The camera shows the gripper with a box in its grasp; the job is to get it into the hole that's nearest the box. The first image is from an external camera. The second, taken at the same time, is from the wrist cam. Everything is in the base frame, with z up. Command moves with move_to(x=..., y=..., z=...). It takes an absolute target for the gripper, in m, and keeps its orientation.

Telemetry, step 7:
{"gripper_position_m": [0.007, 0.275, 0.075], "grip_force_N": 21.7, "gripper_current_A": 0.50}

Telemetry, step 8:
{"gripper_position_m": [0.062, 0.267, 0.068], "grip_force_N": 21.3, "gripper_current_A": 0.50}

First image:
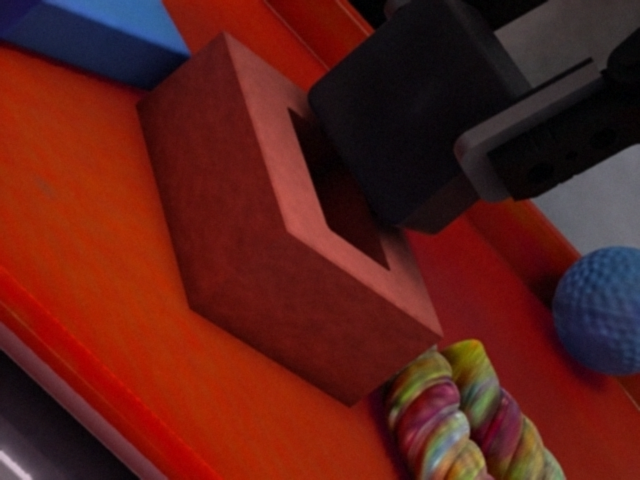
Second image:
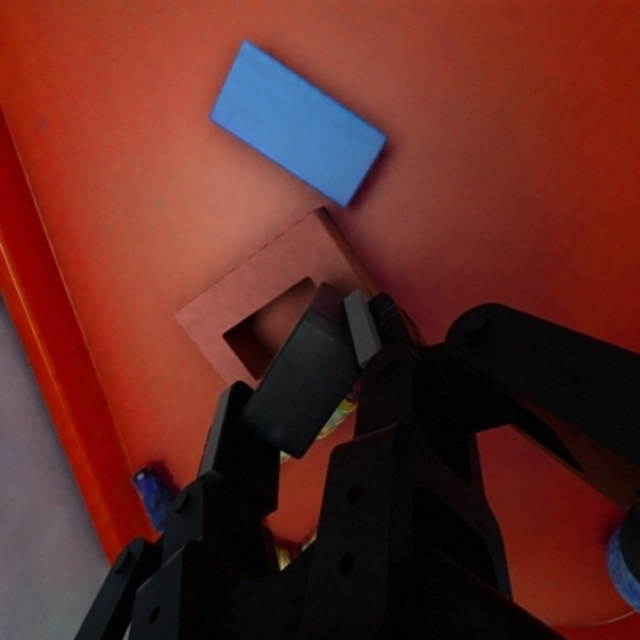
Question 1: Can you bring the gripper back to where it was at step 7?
move_to(x=0.007, y=0.275, z=0.075)
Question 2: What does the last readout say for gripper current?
0.50 A
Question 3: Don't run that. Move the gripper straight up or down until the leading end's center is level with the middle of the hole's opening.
move_to(x=0.062, y=0.267, z=0.065)
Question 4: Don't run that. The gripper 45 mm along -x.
move_to(x=0.017, y=0.267, z=0.068)
